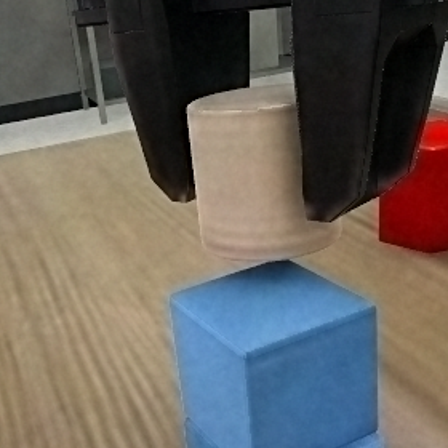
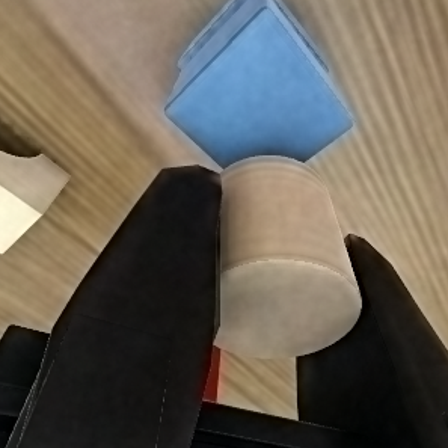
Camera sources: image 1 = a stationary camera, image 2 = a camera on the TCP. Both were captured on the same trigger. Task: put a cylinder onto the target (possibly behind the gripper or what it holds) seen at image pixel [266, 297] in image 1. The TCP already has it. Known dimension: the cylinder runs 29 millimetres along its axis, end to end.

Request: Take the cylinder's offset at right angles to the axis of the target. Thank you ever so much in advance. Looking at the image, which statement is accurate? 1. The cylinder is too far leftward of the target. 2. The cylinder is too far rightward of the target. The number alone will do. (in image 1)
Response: 2
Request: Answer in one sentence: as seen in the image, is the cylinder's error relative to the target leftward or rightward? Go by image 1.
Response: Its error is rightward.
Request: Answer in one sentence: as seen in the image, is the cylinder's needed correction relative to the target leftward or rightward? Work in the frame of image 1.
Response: Its needed correction is leftward.
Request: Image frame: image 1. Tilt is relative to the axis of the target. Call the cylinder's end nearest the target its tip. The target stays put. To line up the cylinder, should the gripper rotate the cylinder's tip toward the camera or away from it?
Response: Rotate the tip 3.1° away from the camera.
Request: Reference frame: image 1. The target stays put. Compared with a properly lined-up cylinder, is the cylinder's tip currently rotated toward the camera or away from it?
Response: The tip is rotated 3.1° toward the camera.
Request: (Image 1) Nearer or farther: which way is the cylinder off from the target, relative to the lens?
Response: Farther
